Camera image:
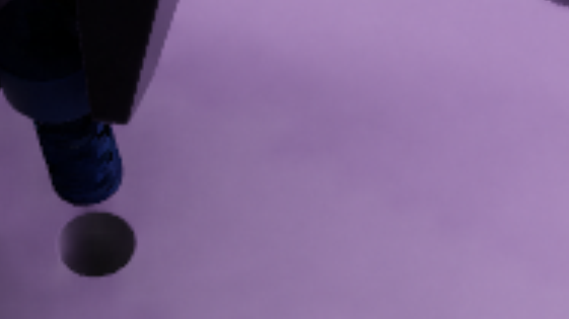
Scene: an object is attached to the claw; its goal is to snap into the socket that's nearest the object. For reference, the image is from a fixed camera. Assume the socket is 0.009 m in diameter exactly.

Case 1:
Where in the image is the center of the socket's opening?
(96, 243)

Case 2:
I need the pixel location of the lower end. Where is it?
(88, 178)

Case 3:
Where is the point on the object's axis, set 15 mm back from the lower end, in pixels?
(68, 104)

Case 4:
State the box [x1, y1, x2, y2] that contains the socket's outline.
[57, 211, 134, 275]

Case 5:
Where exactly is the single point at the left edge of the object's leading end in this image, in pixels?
(52, 183)

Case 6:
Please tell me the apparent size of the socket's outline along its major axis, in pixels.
77

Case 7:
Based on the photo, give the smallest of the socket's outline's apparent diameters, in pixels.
64

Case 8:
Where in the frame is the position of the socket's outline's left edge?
(57, 247)

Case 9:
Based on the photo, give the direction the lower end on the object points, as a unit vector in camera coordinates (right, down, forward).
[0.11, 0.56, 0.82]

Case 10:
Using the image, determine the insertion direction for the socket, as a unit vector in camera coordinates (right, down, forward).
[0.02, 0.60, 0.80]

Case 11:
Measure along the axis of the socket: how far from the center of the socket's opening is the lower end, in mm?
13.3 mm

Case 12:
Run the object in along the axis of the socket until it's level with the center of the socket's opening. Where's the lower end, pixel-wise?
(95, 243)

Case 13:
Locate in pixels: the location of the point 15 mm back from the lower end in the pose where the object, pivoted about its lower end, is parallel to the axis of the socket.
(80, 99)

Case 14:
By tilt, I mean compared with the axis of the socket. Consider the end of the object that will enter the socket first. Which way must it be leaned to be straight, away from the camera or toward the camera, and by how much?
Toward the camera, 2°

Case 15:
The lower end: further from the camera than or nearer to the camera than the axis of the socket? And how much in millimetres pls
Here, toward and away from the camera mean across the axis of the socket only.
0.0 mm
